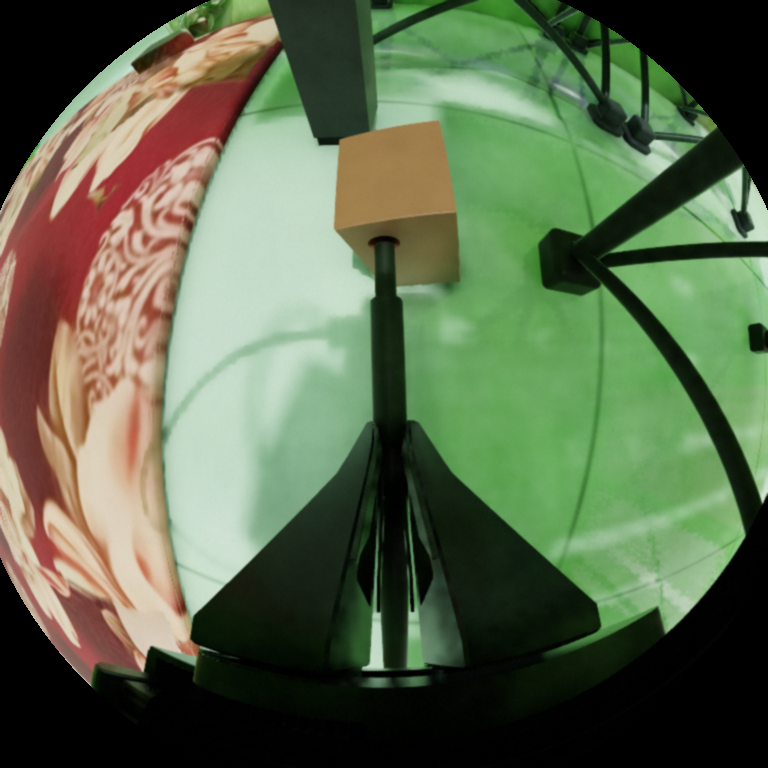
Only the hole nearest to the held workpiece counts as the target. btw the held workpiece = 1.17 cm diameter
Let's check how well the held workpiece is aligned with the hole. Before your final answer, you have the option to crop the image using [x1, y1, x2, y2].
[290, 180, 460, 350]
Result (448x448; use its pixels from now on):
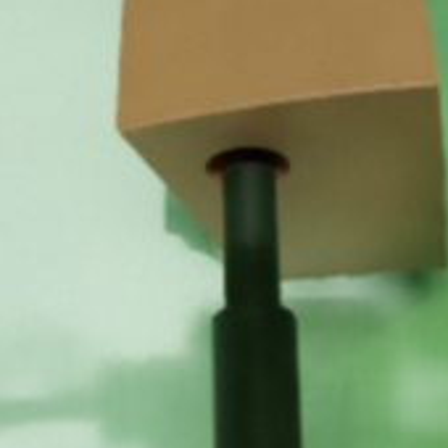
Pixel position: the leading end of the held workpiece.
[248, 172]
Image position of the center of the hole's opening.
[247, 167]
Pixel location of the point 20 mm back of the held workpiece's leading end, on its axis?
[252, 298]
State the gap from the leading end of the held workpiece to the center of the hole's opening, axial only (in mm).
4 mm
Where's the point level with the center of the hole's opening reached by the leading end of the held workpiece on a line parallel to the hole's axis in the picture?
[247, 150]
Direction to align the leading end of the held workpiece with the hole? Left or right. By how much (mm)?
0 mm
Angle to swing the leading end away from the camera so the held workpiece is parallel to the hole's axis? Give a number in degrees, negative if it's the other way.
-2
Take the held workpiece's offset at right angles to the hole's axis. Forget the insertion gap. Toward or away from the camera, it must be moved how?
Away from the camera
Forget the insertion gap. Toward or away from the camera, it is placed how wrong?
Too much toward the camera
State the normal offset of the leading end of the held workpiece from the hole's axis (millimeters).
5 mm
